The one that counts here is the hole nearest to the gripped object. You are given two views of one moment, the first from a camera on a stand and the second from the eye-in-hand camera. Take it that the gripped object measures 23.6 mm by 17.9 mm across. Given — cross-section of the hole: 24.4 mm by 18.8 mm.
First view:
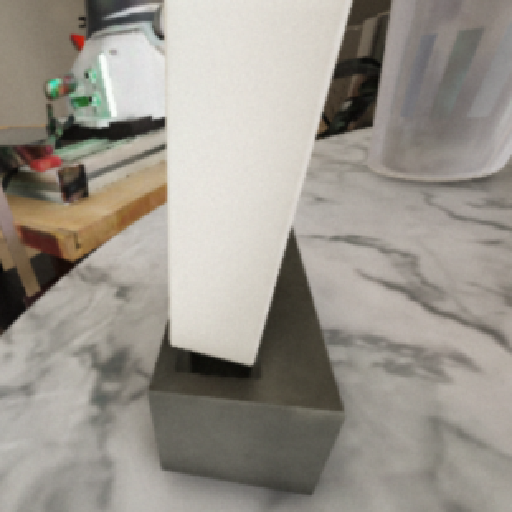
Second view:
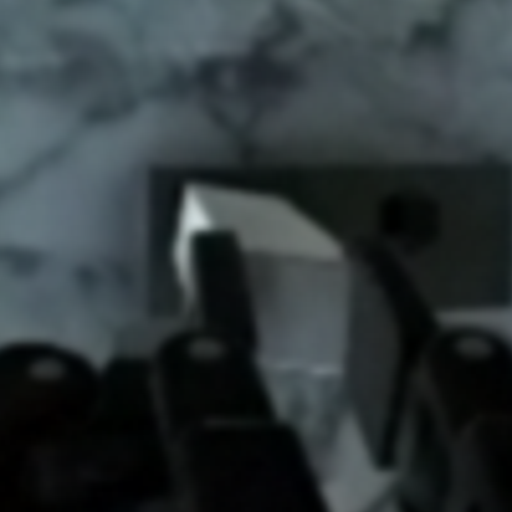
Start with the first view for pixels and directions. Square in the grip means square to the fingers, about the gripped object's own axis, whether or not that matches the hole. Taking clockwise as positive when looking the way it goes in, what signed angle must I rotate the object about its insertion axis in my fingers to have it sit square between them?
-7.5°

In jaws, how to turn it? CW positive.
-7.5°

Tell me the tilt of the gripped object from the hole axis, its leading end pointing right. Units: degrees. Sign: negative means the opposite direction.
-4.3

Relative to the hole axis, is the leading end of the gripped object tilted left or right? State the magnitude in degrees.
left, 4.3 degrees

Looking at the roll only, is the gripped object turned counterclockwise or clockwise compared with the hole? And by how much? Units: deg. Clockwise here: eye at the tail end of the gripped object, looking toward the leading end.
clockwise, 9.2 degrees

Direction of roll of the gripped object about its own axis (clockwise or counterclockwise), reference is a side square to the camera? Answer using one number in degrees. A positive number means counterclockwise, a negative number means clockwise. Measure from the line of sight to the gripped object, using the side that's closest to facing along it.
-7.0

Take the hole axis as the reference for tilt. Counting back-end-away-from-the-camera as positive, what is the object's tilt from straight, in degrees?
-6.1 degrees

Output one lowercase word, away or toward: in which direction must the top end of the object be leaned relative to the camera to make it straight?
away

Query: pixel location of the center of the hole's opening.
[219, 338]

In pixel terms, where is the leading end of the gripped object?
[221, 319]

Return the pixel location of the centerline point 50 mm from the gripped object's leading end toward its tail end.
[259, 42]

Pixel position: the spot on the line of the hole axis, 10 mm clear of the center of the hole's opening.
[220, 305]

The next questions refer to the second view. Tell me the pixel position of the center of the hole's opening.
[223, 224]

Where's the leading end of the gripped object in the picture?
[228, 227]

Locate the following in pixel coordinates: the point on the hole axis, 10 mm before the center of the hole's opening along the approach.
[232, 226]

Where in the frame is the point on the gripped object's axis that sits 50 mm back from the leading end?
[253, 263]

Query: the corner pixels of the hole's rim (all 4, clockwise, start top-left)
[174, 186], [272, 185], [272, 261], [174, 263]

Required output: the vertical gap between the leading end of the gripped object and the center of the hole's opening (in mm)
6.0 mm

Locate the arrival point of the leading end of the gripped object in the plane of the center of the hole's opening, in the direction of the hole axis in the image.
[223, 225]

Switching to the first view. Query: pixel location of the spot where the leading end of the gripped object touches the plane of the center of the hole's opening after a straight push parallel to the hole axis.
[220, 338]
